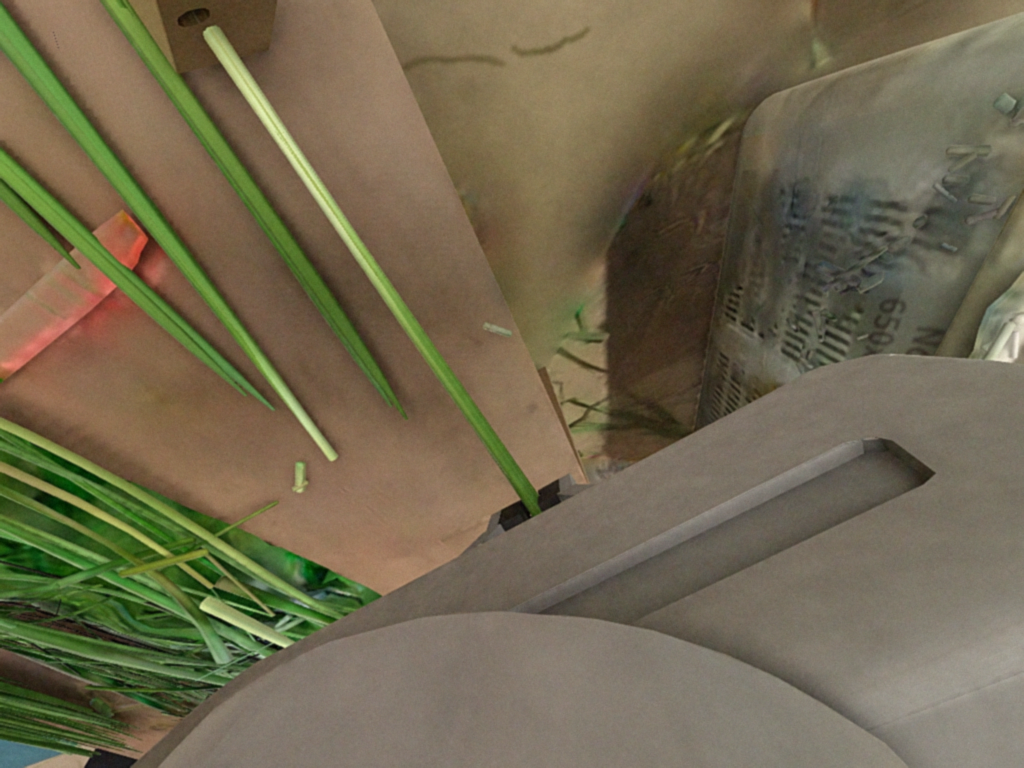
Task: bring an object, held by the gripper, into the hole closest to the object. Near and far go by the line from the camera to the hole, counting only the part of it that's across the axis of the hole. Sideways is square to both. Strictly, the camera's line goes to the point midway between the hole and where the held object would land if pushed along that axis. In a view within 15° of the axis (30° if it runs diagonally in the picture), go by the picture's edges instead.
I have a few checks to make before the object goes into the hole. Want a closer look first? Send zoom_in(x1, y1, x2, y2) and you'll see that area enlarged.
zoom_in(130, 0, 370, 240)
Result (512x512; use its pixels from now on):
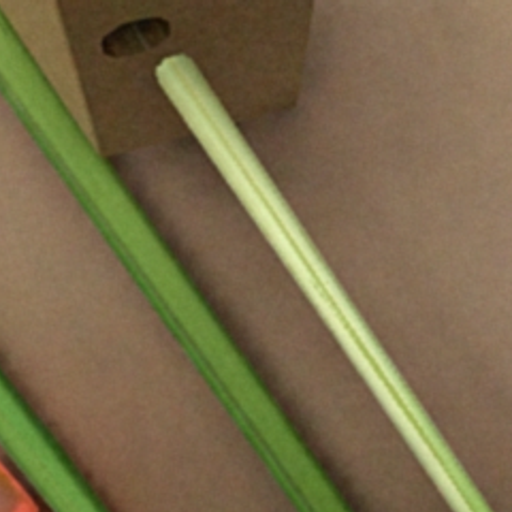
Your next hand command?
Swing the object's tail end 4 degrees to the left and 14 degrees away from the viewer, pivoting on its leading end. Move the object 1.8 mm to the left. Then slide it straight in.
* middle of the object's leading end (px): [168, 61]
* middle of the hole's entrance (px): [136, 37]
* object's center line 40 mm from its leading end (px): [390, 388]
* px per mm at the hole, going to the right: 9.0
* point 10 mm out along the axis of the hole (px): [199, 140]
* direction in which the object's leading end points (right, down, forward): [-0.50, -0.81, -0.31]
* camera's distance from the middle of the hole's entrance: 15.5 cm
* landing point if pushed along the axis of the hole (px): [150, 31]
